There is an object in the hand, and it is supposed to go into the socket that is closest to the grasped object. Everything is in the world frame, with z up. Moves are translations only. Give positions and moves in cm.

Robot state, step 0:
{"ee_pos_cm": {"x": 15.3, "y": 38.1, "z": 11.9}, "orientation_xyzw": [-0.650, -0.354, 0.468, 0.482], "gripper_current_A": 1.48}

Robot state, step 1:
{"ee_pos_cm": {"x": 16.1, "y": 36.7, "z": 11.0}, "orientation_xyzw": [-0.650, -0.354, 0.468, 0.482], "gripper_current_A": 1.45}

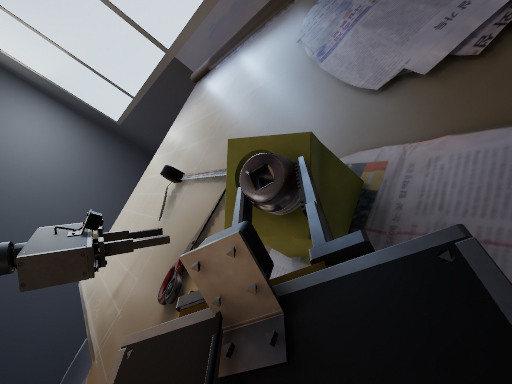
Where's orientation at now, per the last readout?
[-0.650, -0.354, 0.468, 0.482]
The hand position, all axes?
{"x": 16.1, "y": 36.7, "z": 11.0}
